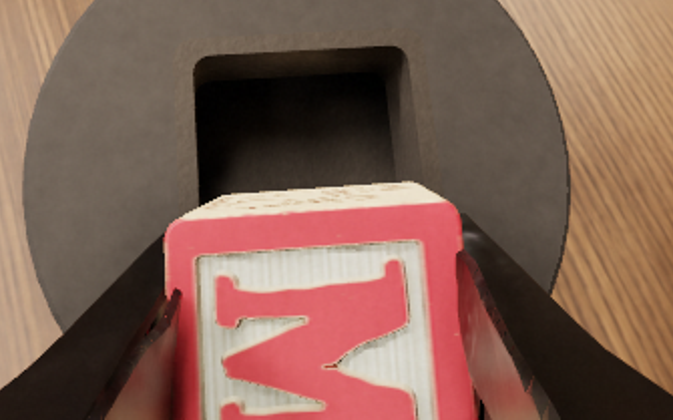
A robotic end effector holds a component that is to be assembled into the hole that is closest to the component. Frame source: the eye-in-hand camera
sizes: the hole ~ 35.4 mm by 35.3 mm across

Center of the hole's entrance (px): [311, 158]
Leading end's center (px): [325, 300]
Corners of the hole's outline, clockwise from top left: [192, 56], [406, 44], [434, 264], [202, 288]
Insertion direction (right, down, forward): [-0.15, 0.31, 0.94]
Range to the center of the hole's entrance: 12.4 cm
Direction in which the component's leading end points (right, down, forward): [0.00, 0.15, 0.99]
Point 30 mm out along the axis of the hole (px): [341, 125]
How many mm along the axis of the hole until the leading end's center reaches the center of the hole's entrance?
Can't tell exactly from nearly end-on: probably 2 to 15 mm. A side view would settle it.
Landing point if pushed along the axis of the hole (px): [315, 297]
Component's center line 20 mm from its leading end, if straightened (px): [350, 306]
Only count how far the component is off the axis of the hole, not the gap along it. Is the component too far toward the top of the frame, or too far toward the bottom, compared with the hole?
Too far toward the bottom
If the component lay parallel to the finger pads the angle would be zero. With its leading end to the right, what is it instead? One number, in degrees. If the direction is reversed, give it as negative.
0
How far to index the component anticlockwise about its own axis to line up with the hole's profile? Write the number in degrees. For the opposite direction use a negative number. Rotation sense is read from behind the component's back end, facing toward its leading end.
1
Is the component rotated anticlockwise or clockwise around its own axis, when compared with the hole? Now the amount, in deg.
1 degree clockwise
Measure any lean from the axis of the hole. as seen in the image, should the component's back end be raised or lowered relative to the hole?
it should be raised.
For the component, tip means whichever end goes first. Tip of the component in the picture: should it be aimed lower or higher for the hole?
lower
